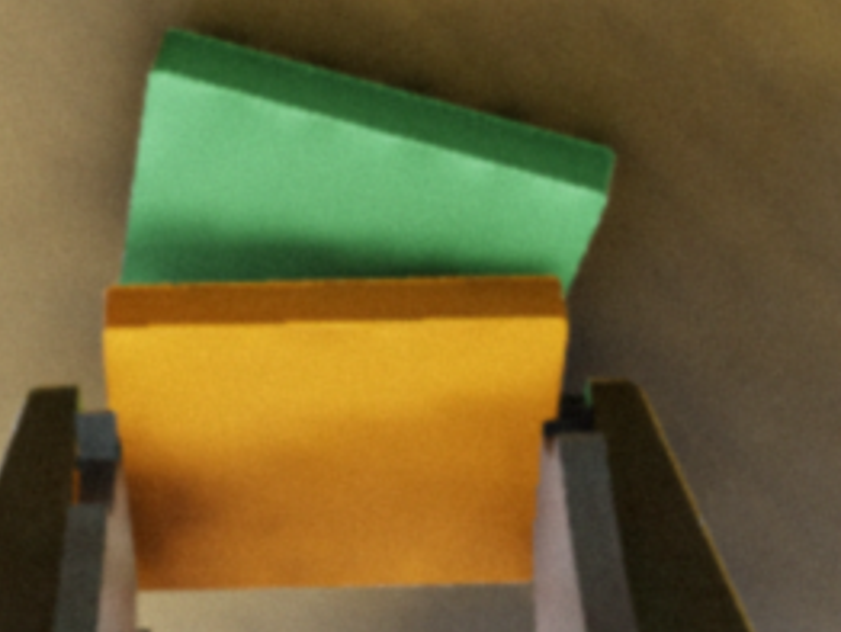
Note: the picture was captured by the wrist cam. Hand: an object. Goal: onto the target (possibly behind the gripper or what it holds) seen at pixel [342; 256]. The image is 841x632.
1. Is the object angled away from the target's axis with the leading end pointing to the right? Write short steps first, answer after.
Leading end at (329,418)
10 mm back along its center line: (338,567)
If it were straight, that would be at (288,575)
The difference has a component of 46.0 px to the right
At about 18.41 px/mm, that's 46.0 / 18.41 = 2.5 mm
Its tail end leans asin(2.5 / 10) = 14° that way, so its leading end points to the left
So: no

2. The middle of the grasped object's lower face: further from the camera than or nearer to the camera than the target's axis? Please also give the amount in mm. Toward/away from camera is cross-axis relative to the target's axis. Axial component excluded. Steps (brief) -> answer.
Leading end at (329,418), target at (342,256)
Gap along the axis ≈ 5.6 mm
Pushed straight on, it lands at (351,335)
Its miss has a component of 73.4 px further from the camera
Scale that way ≈ 9.03 px/mm
Offset = 73.4 / 9.03 = 8.1 mm
So: 8.1 mm further

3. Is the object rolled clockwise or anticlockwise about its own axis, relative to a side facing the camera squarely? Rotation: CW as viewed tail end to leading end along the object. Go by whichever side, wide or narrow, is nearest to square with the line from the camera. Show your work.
Across its leading end, its midline runs from (113,423) to (545,413)
Square to the camera, that would run from (114,430) to (545,406)
So it's rolled about 3° clockwise
So: clockwise

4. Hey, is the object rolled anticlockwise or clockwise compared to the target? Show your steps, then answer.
Across its leading end, its midline runs from (113,423) to (545,413)
Matched to the target, that would run from (114,404) to (540,431)
So it's rolled about 8° anticlockwise
So: anticlockwise

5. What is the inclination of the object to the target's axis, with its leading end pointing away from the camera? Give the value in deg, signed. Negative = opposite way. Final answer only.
10

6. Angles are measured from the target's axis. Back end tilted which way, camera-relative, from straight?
Toward the camera.
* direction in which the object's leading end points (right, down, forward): [-0.02, -0.70, 0.72]
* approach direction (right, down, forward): [0.25, -0.77, 0.59]
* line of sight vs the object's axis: 53 degrees
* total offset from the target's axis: 8.3 mm
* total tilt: 18 degrees
